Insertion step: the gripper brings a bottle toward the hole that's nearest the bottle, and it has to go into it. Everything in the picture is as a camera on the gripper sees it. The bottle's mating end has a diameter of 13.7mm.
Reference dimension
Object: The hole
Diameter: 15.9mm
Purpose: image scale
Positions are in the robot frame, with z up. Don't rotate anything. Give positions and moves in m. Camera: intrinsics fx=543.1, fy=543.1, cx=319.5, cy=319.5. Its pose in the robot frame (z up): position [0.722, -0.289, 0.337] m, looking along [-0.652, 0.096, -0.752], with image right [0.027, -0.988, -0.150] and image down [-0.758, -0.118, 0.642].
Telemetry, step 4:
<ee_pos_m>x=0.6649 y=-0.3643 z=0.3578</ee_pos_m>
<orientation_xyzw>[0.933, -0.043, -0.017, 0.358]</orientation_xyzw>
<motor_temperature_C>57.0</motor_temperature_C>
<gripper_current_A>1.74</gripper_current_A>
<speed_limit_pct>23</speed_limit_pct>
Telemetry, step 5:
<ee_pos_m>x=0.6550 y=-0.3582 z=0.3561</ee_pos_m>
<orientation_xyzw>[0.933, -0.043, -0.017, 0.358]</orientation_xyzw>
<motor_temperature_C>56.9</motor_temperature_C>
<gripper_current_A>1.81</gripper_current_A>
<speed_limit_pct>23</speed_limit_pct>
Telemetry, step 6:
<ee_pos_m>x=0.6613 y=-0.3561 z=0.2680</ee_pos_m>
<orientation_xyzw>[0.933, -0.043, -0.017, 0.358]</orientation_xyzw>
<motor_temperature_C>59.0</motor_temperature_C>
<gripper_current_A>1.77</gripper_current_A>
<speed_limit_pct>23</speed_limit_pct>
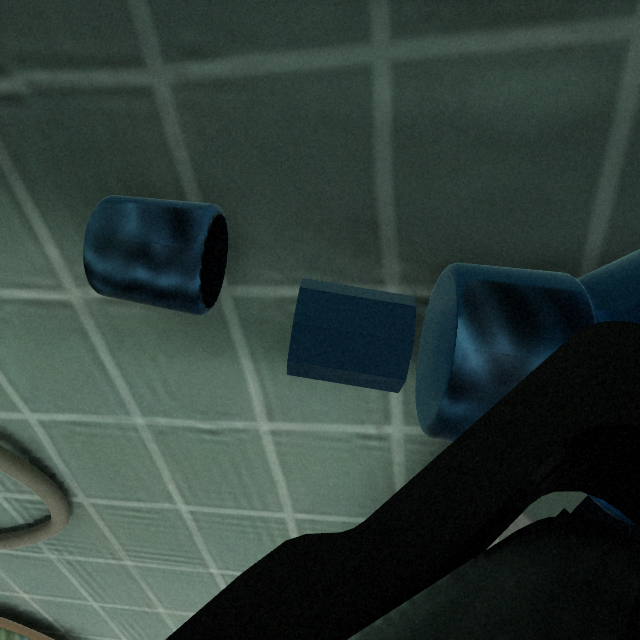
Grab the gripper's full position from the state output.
x=0.6613 y=-0.3561 z=0.2680
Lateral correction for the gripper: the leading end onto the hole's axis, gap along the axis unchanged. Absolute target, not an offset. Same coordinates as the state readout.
x=0.6610 y=-0.3559 z=0.2545
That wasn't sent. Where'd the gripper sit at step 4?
x=0.6649 y=-0.3643 z=0.3578
